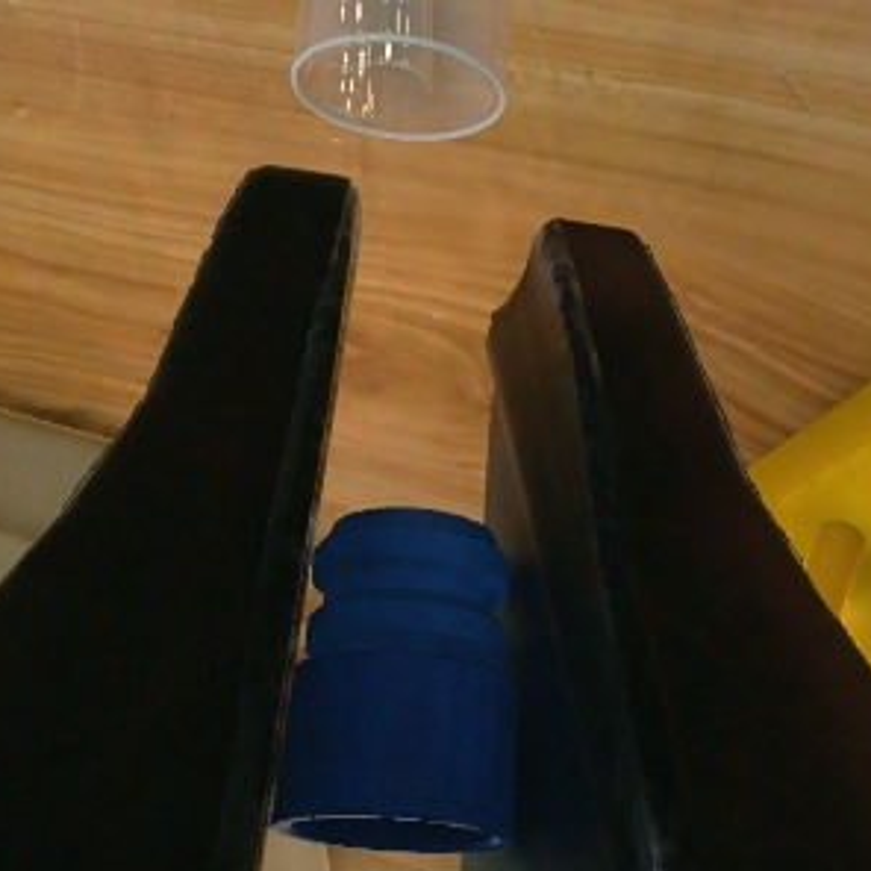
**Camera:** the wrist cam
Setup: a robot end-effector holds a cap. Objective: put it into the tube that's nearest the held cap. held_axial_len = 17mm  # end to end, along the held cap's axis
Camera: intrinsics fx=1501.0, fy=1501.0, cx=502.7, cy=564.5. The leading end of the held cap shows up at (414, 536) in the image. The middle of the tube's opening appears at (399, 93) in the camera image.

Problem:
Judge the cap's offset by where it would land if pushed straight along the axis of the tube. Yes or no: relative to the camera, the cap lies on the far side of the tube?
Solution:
Yes
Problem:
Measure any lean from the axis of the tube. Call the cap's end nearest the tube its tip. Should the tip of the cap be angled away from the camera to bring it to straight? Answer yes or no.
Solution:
no
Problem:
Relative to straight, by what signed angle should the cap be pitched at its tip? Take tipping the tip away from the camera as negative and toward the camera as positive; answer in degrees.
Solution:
+10°
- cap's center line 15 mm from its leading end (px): (394, 803)
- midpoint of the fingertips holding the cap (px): (414, 396)
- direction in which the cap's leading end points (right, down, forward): [0.05, -0.95, 0.32]
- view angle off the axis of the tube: 64°
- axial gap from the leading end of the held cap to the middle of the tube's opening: 24.3 mm
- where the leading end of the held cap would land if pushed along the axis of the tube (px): (449, 129)
